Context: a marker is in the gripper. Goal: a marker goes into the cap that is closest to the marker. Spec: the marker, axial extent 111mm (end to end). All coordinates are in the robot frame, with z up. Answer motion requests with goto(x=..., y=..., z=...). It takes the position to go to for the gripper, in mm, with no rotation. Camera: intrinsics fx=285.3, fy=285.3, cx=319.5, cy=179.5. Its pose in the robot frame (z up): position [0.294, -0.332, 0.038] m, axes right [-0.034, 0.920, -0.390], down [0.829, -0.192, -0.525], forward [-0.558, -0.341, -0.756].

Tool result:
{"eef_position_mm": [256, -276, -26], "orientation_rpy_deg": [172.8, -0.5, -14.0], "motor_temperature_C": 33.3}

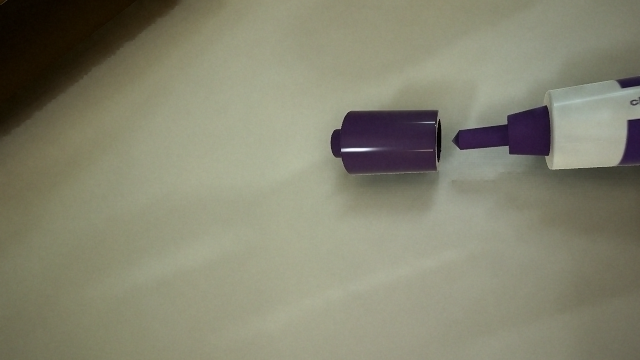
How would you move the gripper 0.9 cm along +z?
goto(x=256, y=-276, z=-17)
